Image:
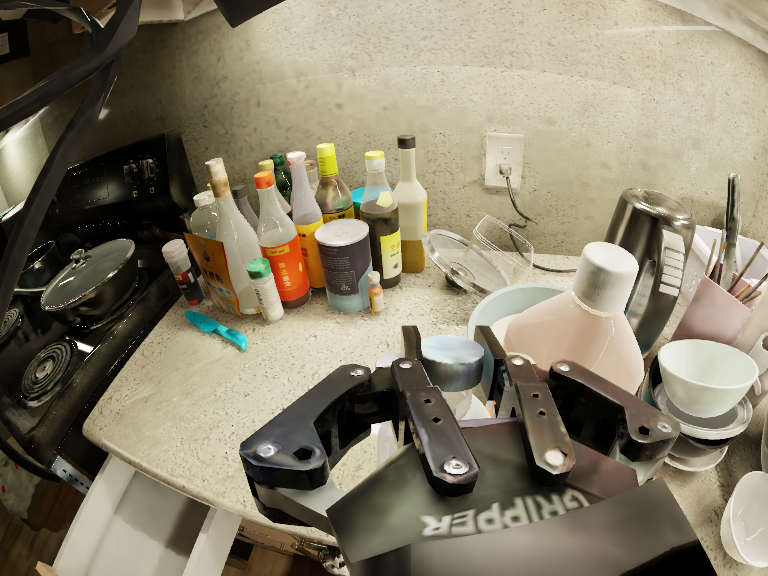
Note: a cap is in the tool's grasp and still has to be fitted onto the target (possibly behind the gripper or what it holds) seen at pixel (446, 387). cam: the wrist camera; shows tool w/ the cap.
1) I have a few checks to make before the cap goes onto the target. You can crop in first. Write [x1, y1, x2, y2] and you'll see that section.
[420, 320, 530, 430]
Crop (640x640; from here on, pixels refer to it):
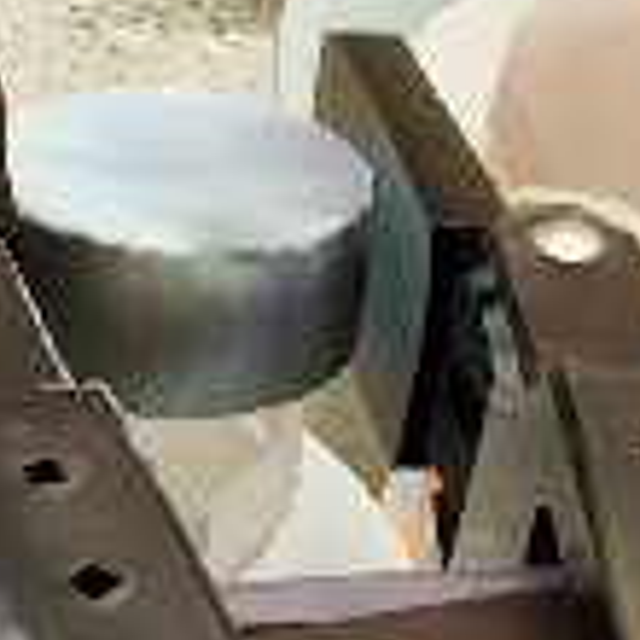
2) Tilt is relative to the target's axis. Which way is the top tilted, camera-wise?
Away from the camera.
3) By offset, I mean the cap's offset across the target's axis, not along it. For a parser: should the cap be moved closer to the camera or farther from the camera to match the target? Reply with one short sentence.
It should be moved closer to the camera.
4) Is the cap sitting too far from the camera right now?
Yes
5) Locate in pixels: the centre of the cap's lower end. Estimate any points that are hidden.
[159, 319]
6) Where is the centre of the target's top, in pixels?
[151, 391]
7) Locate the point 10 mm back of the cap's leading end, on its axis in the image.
[171, 208]
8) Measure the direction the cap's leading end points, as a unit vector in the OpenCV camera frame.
[-0.02, 0.97, 0.24]
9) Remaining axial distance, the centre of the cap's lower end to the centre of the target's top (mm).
6.8 mm
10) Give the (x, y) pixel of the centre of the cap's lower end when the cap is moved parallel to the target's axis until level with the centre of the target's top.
[153, 369]
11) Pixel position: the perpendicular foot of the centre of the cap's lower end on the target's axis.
[157, 341]
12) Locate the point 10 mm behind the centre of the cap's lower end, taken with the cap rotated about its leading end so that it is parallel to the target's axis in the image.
[167, 239]
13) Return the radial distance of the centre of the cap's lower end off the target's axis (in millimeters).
2.3
